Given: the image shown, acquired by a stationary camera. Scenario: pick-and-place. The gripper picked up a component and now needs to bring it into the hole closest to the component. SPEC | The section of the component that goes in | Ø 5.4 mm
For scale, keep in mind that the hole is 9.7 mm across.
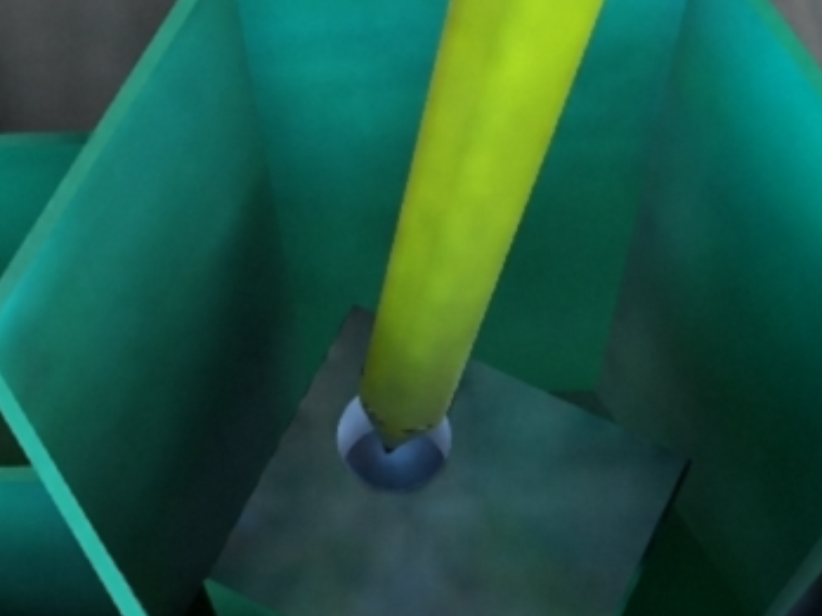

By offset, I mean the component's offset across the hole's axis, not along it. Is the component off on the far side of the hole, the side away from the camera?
No
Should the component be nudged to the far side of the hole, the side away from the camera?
Yes
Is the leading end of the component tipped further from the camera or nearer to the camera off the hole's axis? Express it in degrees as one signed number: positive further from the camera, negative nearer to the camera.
+1
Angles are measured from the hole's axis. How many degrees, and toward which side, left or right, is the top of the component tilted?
5 degrees, right
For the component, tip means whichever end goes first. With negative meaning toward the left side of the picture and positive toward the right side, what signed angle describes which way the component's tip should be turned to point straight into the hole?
+5°
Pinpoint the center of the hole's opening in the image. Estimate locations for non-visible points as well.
[394, 437]
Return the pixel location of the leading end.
[388, 450]
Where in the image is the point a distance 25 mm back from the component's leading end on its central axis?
[418, 352]
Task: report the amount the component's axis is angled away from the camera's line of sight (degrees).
17
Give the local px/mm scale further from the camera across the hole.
11.2
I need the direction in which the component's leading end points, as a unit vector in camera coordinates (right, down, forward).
[-0.10, 0.27, 0.96]
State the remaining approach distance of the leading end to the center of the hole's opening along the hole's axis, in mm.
1 mm
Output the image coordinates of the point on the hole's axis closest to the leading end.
[393, 432]
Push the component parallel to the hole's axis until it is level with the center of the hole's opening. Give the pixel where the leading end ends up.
[388, 454]
